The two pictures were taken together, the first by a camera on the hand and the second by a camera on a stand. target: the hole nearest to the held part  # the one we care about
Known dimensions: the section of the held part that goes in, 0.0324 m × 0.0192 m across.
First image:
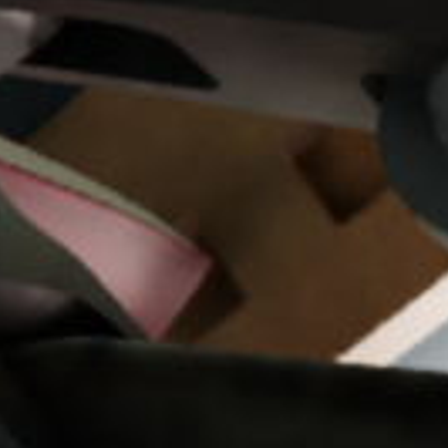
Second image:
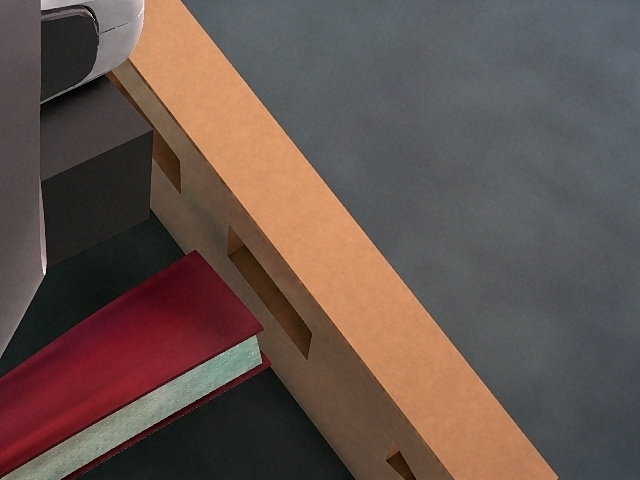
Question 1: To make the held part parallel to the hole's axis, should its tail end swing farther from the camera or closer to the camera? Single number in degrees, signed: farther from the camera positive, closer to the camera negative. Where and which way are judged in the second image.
1

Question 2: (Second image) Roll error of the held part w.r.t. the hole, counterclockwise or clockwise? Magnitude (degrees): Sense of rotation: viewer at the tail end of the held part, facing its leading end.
18° counterclockwise

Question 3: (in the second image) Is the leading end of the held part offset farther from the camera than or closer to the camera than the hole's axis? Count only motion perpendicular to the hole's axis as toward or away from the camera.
closer

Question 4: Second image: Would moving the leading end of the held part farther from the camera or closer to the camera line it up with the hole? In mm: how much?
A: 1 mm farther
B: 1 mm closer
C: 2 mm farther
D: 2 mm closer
C

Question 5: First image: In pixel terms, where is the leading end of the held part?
[134, 302]

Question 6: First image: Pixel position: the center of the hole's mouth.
[148, 310]

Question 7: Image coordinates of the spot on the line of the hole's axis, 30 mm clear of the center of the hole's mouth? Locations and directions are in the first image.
[69, 275]

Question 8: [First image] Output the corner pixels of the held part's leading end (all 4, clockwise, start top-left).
[149, 211], [216, 262], [117, 396], [57, 340]

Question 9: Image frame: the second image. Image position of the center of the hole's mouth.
[268, 292]

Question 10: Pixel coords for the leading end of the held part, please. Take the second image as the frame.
[234, 306]

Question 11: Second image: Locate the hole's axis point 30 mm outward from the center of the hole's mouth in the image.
[176, 354]

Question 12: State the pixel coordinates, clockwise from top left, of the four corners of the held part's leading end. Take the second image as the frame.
[195, 247], [264, 325], [273, 365], [205, 288]

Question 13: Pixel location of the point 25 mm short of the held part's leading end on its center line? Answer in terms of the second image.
[156, 356]

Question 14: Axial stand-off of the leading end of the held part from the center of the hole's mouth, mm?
10 mm

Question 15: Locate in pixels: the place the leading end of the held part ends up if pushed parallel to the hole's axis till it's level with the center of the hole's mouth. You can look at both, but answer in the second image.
[265, 285]

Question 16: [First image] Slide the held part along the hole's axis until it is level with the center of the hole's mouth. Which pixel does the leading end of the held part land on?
[159, 314]

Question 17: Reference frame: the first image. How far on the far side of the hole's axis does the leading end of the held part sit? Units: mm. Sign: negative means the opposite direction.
-3
